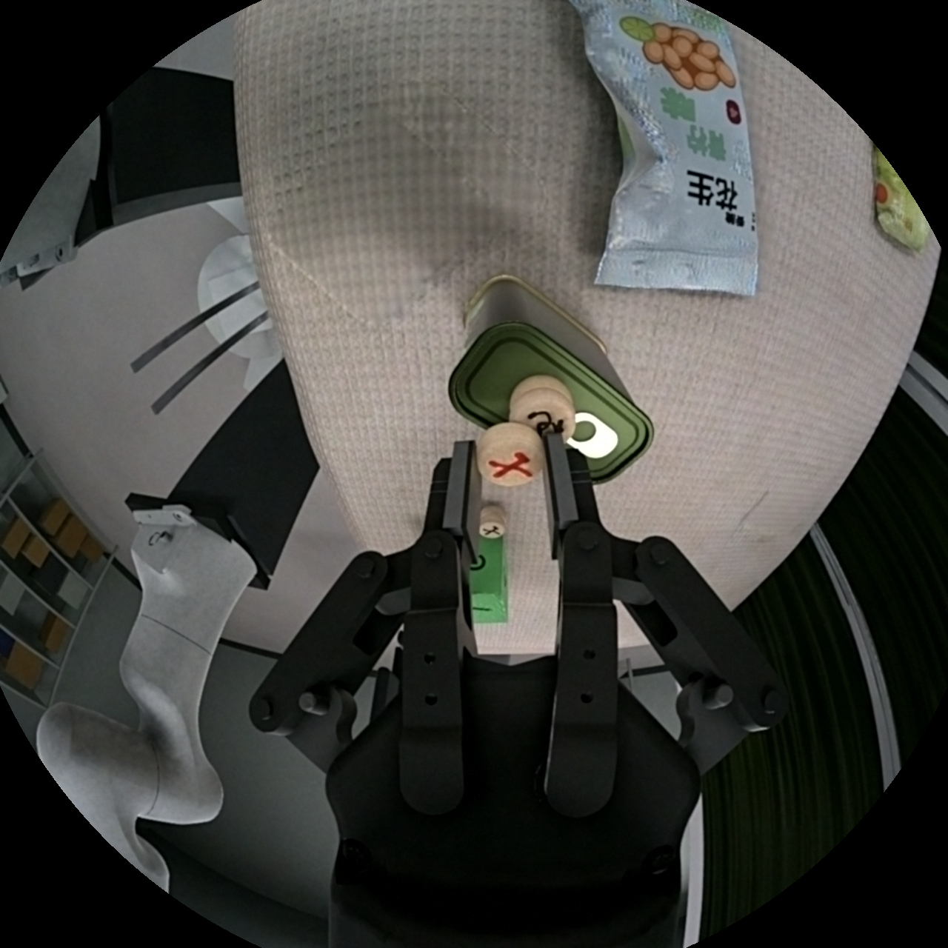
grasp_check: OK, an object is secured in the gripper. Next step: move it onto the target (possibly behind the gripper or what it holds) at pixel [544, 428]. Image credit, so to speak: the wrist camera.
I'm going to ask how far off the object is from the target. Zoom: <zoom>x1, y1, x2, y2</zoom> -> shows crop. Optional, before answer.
<zoom>380, 350, 580, 550</zoom>
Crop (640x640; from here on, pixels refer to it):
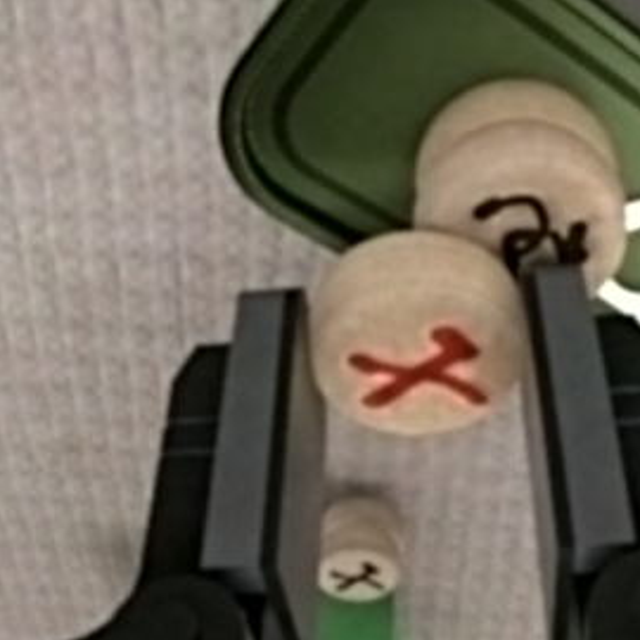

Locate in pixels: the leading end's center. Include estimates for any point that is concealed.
(415, 304)

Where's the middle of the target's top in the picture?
(525, 248)

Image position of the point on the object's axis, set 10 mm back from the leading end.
(418, 368)

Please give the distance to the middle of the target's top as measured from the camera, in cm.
13.0 cm

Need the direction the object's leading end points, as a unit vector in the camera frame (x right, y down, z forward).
[0.04, -0.75, 0.66]

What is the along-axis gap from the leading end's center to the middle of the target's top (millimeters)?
2 mm

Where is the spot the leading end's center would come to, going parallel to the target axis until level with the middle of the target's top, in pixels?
(415, 294)

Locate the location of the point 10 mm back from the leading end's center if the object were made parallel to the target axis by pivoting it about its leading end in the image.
(418, 362)

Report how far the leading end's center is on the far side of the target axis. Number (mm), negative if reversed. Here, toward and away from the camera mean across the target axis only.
5

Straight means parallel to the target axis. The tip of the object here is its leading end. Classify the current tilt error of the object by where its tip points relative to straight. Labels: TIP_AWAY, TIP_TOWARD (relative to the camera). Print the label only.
TIP_TOWARD

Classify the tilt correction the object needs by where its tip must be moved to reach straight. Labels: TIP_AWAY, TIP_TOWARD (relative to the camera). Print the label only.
TIP_AWAY

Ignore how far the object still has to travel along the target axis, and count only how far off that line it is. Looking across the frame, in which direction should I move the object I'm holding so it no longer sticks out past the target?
To the right.

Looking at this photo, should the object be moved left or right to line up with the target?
It should be moved right.
